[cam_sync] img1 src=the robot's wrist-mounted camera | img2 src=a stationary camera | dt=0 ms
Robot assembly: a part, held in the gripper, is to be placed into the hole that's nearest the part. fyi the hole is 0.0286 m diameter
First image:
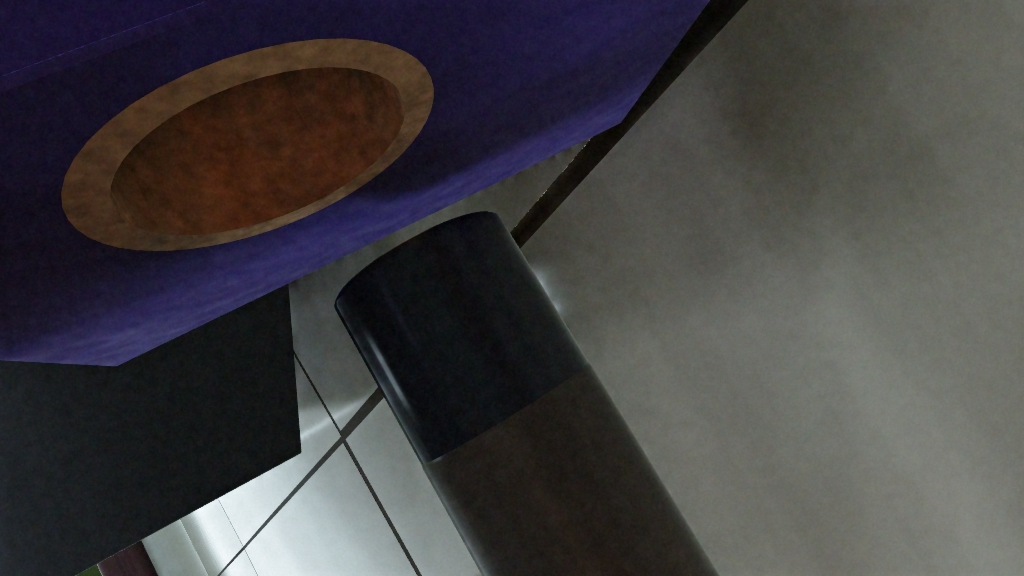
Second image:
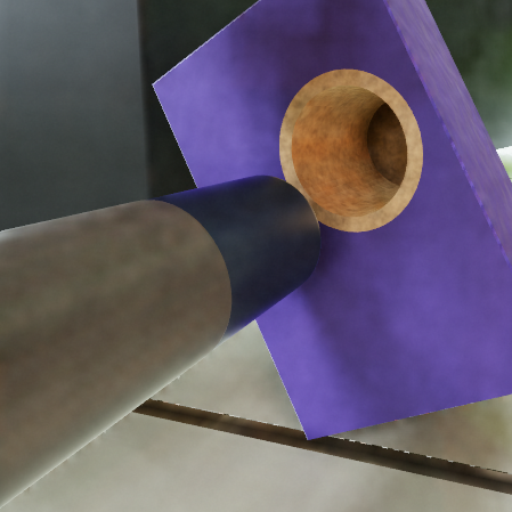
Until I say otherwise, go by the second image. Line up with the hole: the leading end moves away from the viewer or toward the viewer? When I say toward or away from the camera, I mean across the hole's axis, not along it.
toward
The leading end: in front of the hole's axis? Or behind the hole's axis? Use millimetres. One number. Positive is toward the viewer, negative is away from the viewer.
-14.7
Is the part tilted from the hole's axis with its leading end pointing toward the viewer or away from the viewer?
away
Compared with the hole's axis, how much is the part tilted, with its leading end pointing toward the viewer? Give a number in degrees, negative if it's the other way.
-3.1
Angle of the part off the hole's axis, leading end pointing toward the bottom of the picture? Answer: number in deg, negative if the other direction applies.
-1.3
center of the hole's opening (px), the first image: (275, 162)
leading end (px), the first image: (419, 262)
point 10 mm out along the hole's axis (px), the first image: (320, 249)
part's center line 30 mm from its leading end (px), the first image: (539, 467)
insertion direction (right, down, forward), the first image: [-0.48, -0.87, 0.08]
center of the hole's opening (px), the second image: (346, 152)
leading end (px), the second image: (268, 234)
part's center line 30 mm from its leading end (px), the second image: (97, 311)
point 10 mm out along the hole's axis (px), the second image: (318, 157)
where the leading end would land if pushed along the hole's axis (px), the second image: (308, 218)
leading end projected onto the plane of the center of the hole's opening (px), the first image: (375, 180)
